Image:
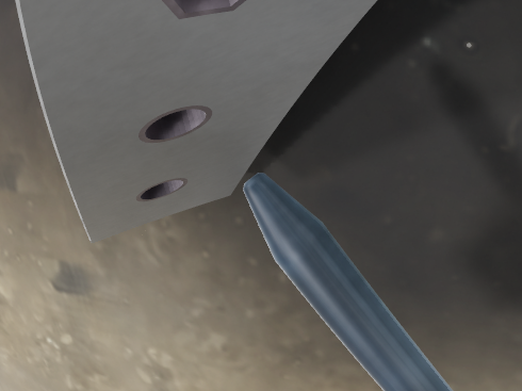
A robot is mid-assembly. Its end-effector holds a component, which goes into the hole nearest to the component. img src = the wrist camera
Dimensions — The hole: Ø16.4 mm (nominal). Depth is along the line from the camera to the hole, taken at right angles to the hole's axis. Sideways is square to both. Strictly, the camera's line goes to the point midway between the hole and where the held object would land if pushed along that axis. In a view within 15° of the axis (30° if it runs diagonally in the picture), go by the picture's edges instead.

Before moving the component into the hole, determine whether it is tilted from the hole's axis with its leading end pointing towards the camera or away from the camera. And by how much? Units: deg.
Towards, 10°

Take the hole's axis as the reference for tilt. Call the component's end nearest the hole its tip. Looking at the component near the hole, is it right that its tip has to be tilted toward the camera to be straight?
No

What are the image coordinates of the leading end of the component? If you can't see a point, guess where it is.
(251, 178)

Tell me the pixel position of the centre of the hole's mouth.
(175, 124)

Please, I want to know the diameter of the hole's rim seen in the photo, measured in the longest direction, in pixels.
64 px

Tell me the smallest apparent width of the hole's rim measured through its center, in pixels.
23 px

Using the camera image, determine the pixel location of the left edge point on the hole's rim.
(145, 136)

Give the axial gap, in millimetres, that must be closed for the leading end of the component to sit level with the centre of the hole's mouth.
21.4 mm

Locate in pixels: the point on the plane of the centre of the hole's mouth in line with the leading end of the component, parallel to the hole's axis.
(226, 99)

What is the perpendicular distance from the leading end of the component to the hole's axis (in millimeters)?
15.0 mm
